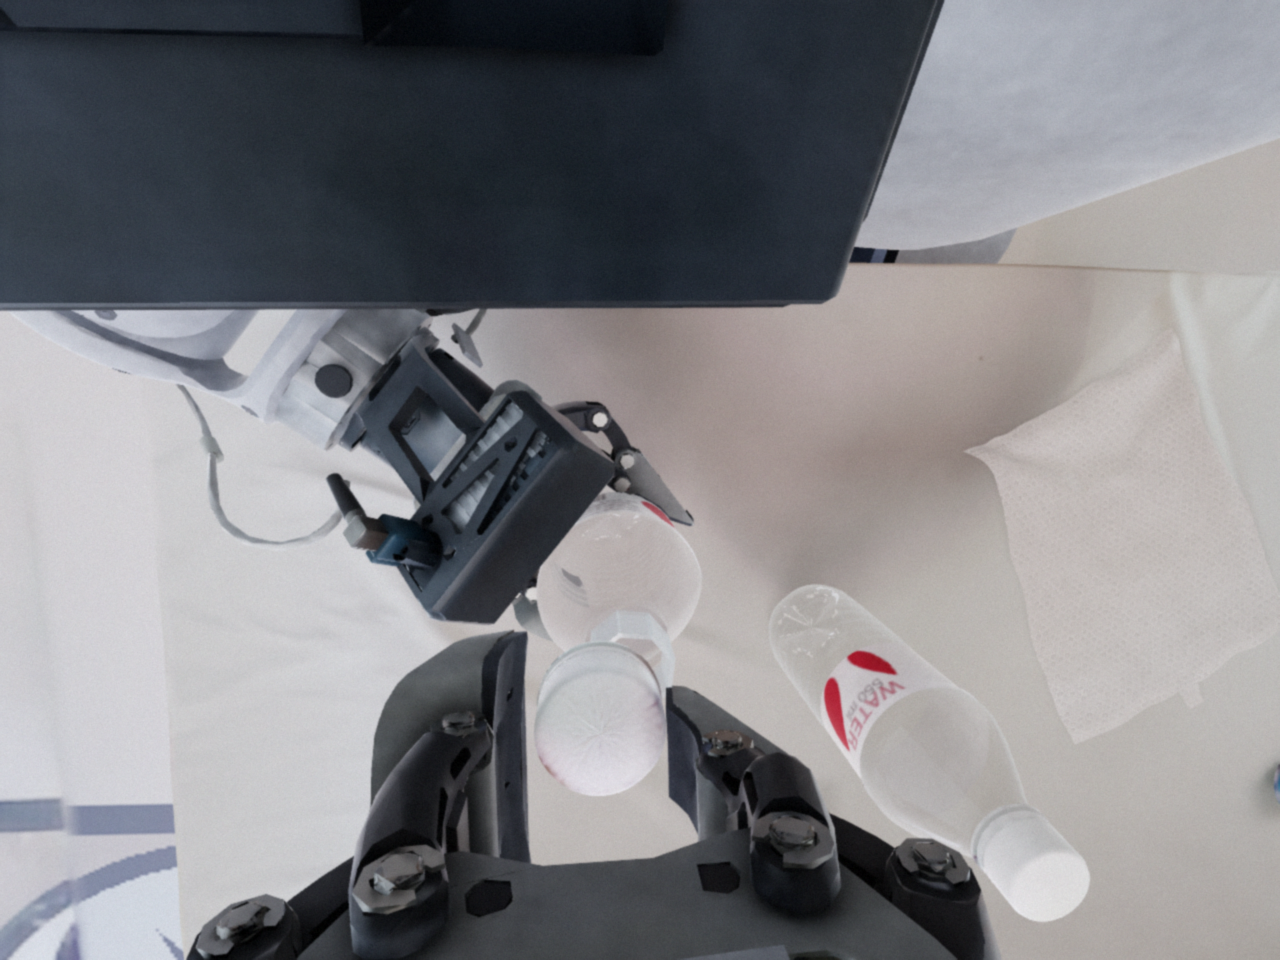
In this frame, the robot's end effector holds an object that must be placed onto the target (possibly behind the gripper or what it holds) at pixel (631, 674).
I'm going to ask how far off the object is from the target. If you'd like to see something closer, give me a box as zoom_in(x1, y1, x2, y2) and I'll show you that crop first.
zoom_in(480, 540, 760, 820)
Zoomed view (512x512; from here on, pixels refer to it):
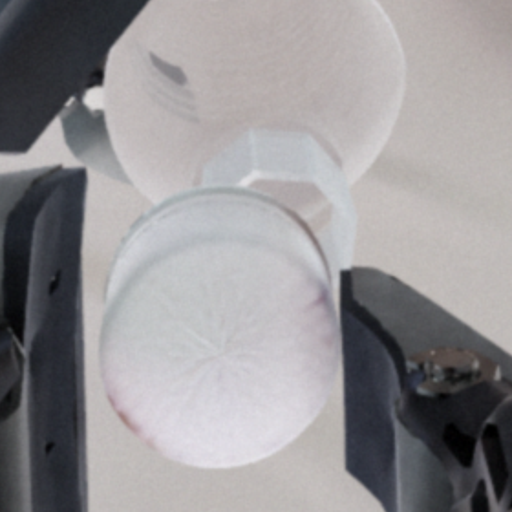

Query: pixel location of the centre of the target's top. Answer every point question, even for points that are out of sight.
(277, 245)

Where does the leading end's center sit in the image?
(218, 295)

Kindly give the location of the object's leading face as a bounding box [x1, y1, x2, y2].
[105, 184, 331, 405]

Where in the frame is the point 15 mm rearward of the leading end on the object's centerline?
(219, 343)

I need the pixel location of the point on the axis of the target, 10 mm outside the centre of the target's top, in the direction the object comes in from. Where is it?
(281, 278)

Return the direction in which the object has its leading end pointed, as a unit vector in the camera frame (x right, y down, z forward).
[-0.08, -0.04, 1.00]

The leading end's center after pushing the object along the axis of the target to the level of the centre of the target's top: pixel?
(217, 237)

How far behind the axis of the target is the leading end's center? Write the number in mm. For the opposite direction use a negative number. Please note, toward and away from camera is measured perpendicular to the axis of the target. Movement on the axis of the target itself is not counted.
-2.4

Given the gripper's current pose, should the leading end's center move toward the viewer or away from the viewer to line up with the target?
Away

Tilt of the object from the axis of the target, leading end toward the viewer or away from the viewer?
Away
